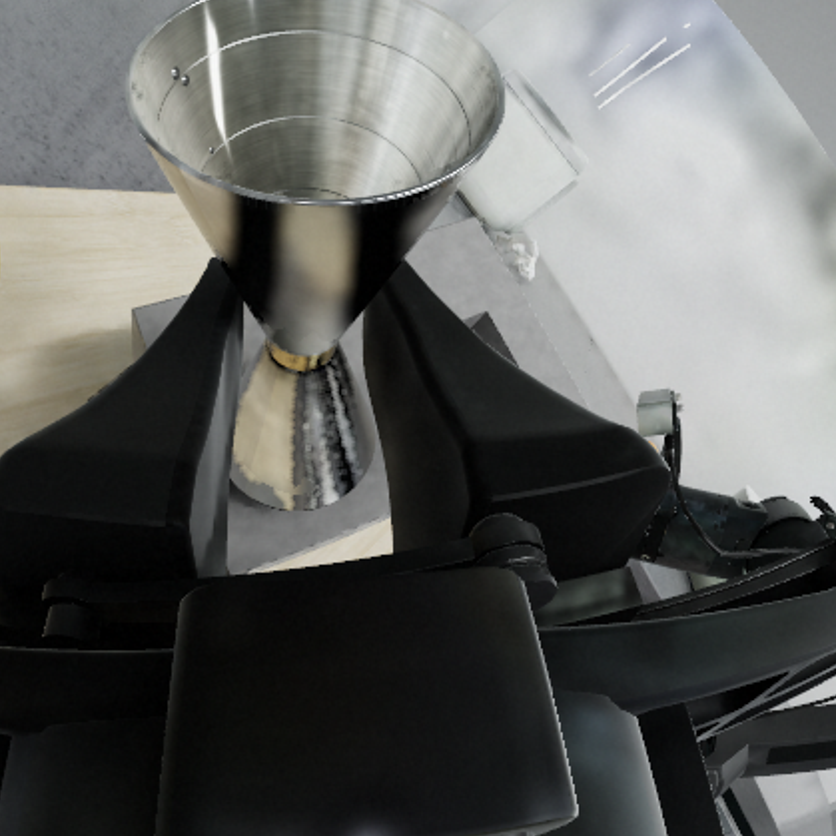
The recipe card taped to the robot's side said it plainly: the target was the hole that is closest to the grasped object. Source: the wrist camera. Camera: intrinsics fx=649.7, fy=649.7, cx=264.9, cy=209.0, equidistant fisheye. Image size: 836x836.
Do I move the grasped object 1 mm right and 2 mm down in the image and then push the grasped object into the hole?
No. That move goes the wrong way. Swing the grasped object's rear end 10.4 degrees right and 5.5 degrees down in the image, pivoting on its leading end. Move the grasped object 1 mm right and 2 mm up in the image. Then push it straight in.
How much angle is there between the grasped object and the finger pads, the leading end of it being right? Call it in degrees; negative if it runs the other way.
-0.4
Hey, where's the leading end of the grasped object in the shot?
(296, 435)
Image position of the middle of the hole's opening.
(293, 435)
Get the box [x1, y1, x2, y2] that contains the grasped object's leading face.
[216, 366, 375, 510]
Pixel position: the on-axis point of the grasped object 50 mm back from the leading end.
(302, 337)
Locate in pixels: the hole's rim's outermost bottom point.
(294, 511)
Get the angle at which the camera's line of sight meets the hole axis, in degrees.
20.7 degrees
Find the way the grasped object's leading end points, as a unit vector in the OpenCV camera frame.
[0.02, 0.67, 0.74]
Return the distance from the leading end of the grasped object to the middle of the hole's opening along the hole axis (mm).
6 mm
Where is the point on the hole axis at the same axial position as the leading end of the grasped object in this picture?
(298, 428)
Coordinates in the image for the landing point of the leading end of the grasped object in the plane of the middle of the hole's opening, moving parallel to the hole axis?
(291, 441)
